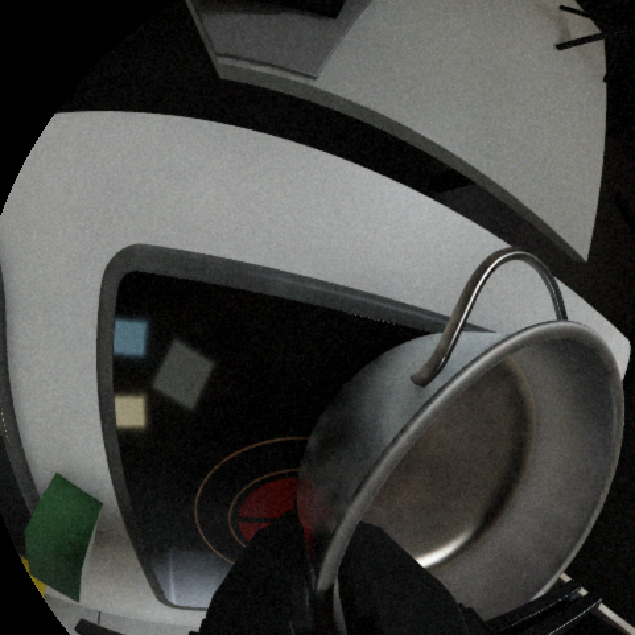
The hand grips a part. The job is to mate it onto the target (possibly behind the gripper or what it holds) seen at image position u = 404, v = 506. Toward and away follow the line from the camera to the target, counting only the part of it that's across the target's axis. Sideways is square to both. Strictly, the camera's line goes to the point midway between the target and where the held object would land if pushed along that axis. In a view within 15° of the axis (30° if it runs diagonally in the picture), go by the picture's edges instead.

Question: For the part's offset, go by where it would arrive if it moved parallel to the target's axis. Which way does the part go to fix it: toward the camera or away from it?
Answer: Away from the camera, 34 mm.
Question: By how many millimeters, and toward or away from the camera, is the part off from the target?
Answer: 34 mm toward the camera.
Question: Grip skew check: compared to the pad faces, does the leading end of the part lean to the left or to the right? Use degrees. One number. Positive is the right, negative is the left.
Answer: -10.1
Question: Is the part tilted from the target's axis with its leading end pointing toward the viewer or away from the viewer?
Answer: Away
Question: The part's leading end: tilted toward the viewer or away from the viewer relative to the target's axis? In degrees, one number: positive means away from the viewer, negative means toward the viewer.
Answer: 8.1
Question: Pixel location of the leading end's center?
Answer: x=431, y=469
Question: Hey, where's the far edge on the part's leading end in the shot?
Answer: x=471, y=522
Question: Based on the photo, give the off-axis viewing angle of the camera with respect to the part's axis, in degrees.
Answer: 44.5°
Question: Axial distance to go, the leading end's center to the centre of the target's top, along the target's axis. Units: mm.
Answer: 18 mm
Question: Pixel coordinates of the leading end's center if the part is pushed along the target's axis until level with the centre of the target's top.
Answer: x=409, y=445
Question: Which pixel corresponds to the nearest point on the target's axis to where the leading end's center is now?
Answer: x=421, y=530
